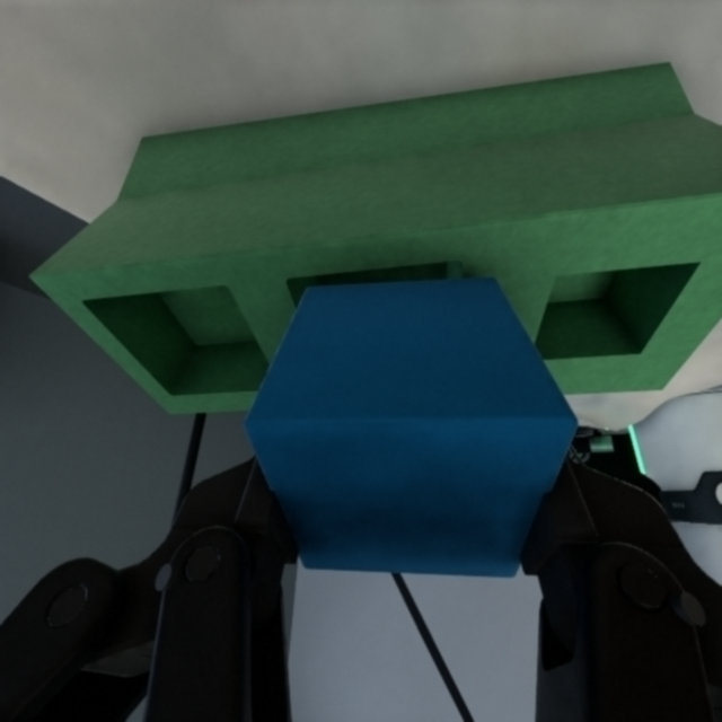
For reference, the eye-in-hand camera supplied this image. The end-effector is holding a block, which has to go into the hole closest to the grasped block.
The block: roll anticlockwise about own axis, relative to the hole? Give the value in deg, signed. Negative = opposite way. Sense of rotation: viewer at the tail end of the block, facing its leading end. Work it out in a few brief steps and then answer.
Across its leading end, its midline runs from (320, 360) to (484, 356)
Matched to the hole, that would run from (321, 364) to (484, 353)
So it's rolled about 3° clockwise
Answer: -3
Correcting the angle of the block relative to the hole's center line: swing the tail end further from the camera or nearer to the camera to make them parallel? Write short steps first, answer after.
Leading end at (400, 358)
30 mm back along its center line: (402, 436)
If it were straight, that would be at (403, 451)
The difference has a component of 12.3 px nearer to the camera
At about 2.05 px/mm, that's 12.3 / 2.05 = 6.0 mm
Its tail end leans asin(6.0 / 30) = 12° that way, so its leading end points further from the camera
Answer: Further
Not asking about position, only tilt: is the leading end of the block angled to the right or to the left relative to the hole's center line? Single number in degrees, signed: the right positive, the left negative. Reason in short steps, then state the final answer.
Leading end at (400, 358)
30 mm back along its center line: (402, 436)
If it were straight, that would be at (403, 451)
The difference has a component of 2.0 px to the left
At about 4.27 px/mm, that's 2.0 / 4.27 = 0.5 mm
Its tail end leans asin(0.5 / 30) = 1° that way, so its leading end points to the right
Answer: 1
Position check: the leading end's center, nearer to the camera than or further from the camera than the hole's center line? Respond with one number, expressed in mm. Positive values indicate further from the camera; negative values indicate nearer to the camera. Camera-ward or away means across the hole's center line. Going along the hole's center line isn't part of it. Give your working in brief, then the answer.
Leading end at (400, 358), hole at (380, 335)
Gap along the axis ≈ 12.5 mm
Pushed straight in, it lands at (399, 330)
Its miss has a component of 5.5 px nearer to the camera
Scale that way ≈ 2.21 px/mm
Offset = 5.5 / 2.21 = 2.5 mm
Answer: -2.5
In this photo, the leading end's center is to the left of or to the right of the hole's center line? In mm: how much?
Right, 6.0 mm
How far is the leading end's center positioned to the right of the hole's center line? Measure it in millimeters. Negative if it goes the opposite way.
6.0
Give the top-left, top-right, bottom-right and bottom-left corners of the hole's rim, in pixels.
(284, 278), (463, 259), (454, 379), (325, 387)
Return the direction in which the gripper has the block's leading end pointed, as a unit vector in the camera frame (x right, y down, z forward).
[0.07, -0.60, 0.80]
